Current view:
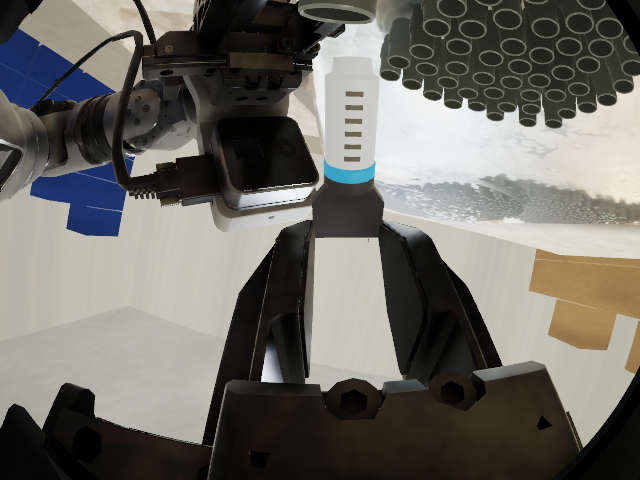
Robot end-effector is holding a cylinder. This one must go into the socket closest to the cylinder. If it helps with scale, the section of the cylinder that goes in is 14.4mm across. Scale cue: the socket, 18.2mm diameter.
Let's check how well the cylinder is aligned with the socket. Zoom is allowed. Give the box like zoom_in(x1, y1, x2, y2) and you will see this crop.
zoom_in(190, 0, 470, 280)
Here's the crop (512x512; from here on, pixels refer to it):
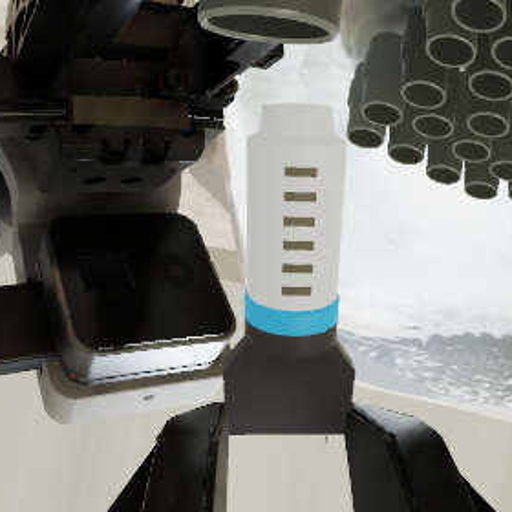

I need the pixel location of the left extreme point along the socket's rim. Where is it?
x=205, y=25

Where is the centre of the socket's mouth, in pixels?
x=267, y=29

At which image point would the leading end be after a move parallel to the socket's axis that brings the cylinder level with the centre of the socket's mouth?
x=306, y=28

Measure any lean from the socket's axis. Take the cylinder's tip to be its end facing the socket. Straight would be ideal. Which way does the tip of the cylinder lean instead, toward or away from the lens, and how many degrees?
Toward the lens, 9°

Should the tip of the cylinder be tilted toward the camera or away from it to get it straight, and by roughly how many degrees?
Away from the camera, 9°

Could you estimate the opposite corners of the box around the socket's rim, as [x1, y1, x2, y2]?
[205, 14, 330, 42]

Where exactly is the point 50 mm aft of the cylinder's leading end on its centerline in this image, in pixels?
x=287, y=393

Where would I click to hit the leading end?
x=297, y=105

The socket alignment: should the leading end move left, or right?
left

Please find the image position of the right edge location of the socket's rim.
x=330, y=37

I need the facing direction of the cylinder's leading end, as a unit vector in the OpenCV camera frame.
[-0.01, -0.78, -0.63]

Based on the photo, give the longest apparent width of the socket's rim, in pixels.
126 px

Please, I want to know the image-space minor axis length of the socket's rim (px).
25 px

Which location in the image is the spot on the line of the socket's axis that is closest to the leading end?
x=259, y=103
